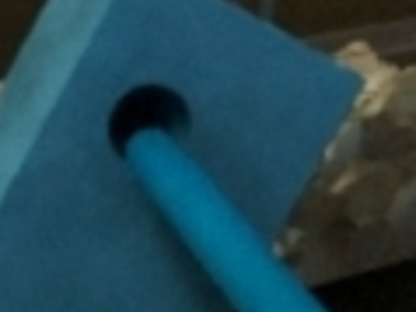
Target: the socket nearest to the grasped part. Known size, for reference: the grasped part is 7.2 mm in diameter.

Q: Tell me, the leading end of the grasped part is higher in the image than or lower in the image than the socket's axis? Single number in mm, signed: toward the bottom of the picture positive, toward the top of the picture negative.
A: 3

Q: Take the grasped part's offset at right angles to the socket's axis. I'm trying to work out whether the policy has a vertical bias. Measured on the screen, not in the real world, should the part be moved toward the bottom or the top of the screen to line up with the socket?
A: Top

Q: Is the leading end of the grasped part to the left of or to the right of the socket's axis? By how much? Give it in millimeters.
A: left, 1 mm

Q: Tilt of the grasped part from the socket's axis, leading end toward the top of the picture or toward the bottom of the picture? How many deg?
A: up, 3 deg

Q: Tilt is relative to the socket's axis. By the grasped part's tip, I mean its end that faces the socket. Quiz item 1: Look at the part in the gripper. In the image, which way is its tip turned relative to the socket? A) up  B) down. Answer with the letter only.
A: A
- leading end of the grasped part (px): (148, 150)
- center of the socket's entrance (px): (150, 126)
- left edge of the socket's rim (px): (108, 128)
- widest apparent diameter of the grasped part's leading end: 51 px
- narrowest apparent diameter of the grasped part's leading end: 47 px
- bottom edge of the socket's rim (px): (149, 168)
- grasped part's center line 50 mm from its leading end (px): (272, 300)
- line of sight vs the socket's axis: 22 deg
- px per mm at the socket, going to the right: 6.8
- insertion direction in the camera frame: [-0.18, -0.17, 0.97]
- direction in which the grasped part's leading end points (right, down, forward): [-0.18, -0.22, 0.96]
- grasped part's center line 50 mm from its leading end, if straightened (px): (274, 278)
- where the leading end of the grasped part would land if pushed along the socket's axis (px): (145, 147)
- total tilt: 3 deg
